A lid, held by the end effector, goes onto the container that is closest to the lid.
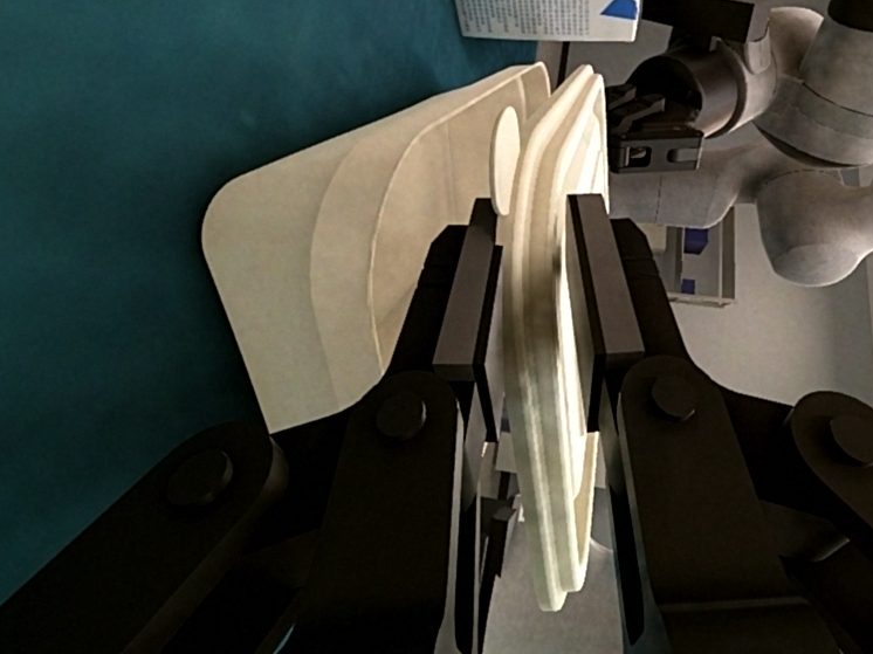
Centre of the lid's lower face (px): x=574, y=253
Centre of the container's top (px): x=508, y=245
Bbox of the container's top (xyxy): [335, 53, 550, 610]
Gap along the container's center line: 28.4 mm
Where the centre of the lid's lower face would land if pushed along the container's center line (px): x=503, y=246

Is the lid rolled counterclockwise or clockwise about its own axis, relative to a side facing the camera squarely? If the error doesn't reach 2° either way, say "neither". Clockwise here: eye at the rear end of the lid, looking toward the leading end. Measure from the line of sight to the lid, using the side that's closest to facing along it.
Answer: Counterclockwise

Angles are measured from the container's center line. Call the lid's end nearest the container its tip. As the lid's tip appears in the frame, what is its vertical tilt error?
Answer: Tip tilted down

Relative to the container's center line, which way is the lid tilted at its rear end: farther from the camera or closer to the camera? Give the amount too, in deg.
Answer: 2° closer

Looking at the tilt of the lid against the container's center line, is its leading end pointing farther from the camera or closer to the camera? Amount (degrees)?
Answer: 2° farther

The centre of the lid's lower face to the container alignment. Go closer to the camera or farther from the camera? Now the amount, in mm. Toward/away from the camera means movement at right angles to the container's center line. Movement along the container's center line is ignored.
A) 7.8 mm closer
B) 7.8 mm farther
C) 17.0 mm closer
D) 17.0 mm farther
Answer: B

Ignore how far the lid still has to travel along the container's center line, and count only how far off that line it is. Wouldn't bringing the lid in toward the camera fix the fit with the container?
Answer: No

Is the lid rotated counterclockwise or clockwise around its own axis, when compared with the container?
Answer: Clockwise
